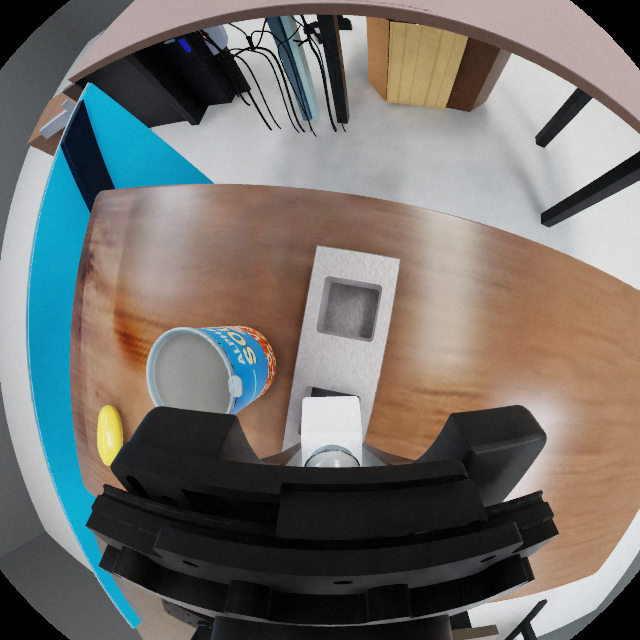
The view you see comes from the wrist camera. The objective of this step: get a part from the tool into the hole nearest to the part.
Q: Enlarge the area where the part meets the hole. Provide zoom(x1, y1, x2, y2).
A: zoom(270, 380, 390, 500)
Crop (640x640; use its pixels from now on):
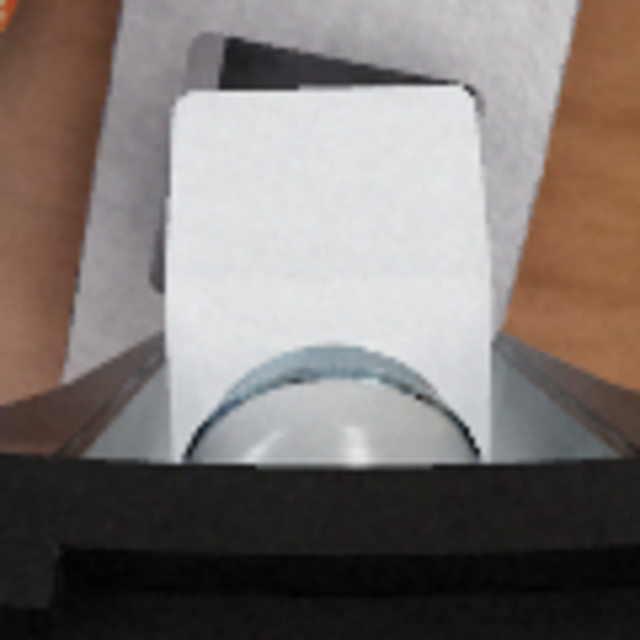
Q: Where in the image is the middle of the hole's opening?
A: (312, 196)
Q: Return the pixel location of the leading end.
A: (326, 221)
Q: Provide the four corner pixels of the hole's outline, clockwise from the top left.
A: (192, 28), (489, 88), (427, 353), (146, 292)
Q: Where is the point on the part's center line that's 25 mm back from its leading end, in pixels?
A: (328, 304)
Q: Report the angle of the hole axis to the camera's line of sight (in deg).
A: 21.2
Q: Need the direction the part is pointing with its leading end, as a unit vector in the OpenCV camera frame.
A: [0.03, -0.03, 1.00]
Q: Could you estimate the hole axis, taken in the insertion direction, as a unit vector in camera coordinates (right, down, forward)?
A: [0.15, -0.01, 0.99]
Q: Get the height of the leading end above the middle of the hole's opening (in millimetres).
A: 3.5
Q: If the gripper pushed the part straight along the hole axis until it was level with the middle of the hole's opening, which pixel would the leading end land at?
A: (329, 212)
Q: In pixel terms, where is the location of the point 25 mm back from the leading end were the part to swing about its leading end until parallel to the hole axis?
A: (301, 298)
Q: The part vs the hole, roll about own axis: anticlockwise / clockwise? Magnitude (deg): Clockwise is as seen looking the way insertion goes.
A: 11.7° anticlockwise
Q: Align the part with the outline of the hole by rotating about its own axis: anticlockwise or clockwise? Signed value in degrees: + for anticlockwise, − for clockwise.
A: -11.7
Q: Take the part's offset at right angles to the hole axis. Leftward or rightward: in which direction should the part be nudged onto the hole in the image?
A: Leftward
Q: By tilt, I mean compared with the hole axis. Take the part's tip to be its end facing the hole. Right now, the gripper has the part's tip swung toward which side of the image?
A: Left
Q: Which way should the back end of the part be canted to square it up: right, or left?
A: It should be canted left.
